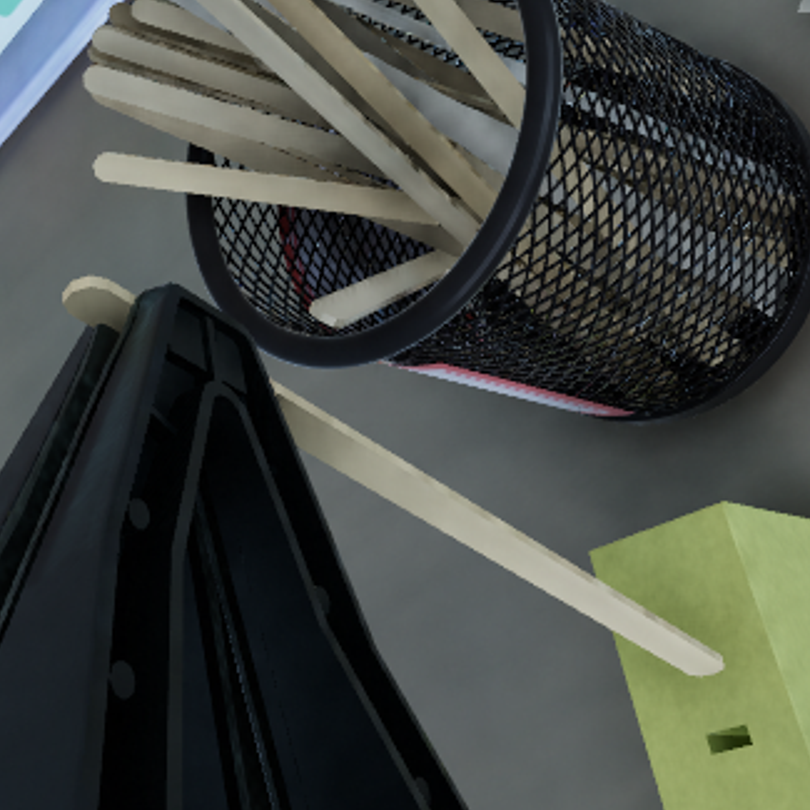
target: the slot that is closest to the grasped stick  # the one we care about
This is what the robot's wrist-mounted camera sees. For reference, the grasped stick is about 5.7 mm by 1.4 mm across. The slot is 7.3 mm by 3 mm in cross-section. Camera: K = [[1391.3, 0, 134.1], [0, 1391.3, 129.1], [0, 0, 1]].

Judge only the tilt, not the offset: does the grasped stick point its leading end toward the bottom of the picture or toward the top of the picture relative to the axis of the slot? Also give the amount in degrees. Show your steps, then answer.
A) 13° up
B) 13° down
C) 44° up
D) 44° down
Leading end at x=712, y=669
50 mm back along its center line: x=541, y=567
If it were straight, that would be at x=511, y=652
The difference has a component of 86.4 px toward the top of the picture
At about 7.75 px/mm, that's 86.4 / 7.75 = 11.1 mm
Its back end leans asin(11.1 / 50) = 13° that way, so its leading end points toward the bottom of the picture
So: B

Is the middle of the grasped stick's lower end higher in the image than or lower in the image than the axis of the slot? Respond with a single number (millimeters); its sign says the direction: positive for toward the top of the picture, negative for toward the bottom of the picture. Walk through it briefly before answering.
Leading end at x=712, y=669, slot at x=728, y=739
Gap along the axis ≈ 5.2 mm
Pushed straight in, it lands at x=730, y=670
Its miss has a component of 69.4 px toward the top of the picture
Scale that way ≈ 6.9 px/mm
Offset = 69.4 / 6.9 = 10.1 mm
So: 10.1

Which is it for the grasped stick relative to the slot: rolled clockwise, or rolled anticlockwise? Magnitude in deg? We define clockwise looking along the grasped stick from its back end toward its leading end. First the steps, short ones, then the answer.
Across its leading end, its midline runs from x=698, y=674 to x=727, y=664
Matched to the slot, that would run from x=698, y=672 to x=727, y=665
So it's rolled about 4° anticlockwise
So: Anticlockwise, 4°

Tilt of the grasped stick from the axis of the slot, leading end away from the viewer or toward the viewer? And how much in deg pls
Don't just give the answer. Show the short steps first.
Leading end at x=712, y=669
50 mm back along its center line: x=541, y=567
If it were straight, that would be at x=511, y=652
The difference has a component of 27.8 px toward the viewer
At about 6.09 px/mm, that's 27.8 / 6.09 = 4.6 mm
Its back end leans asin(4.6 / 50) = 5° that way, so its leading end points away from the viewer
So: Away, 5°
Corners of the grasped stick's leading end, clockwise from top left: x=697, y=669, x=725, y=660, x=728, y=669, x=699, y=678
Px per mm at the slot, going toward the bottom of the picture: 7.0
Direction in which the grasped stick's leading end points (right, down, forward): [0.69, 0.49, 0.53]
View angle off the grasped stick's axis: 29°
